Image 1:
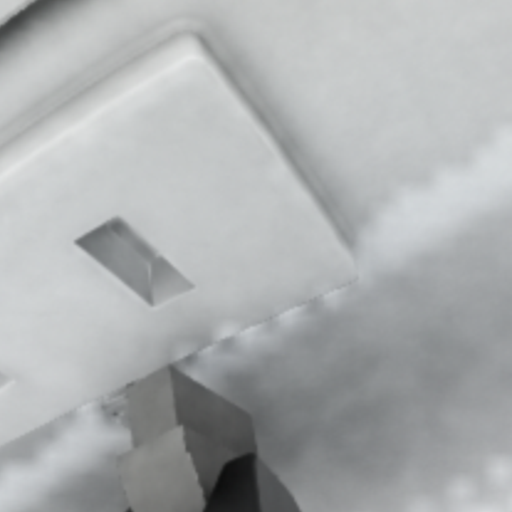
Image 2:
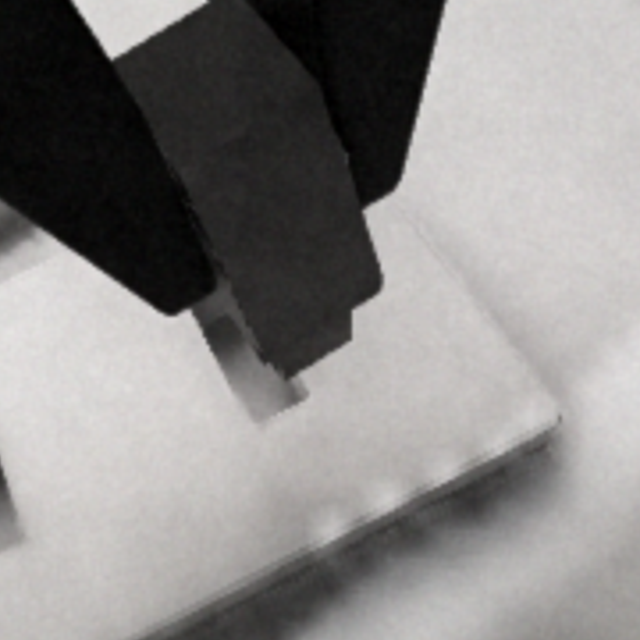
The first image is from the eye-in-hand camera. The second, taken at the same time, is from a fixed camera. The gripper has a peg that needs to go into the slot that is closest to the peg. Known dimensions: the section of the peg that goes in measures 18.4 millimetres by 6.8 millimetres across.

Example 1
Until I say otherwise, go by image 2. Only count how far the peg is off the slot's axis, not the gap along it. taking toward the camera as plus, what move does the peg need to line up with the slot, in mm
-4.8 mm

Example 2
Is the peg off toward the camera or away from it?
toward

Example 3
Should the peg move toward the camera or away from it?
away

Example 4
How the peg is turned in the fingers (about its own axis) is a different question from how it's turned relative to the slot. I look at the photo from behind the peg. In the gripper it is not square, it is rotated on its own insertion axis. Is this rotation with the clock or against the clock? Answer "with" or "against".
against

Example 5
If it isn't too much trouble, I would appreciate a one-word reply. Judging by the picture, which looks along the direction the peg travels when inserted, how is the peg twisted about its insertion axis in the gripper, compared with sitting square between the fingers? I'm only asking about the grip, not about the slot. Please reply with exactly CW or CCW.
CCW

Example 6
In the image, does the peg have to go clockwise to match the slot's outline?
Yes.

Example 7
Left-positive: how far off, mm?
-3.5 mm
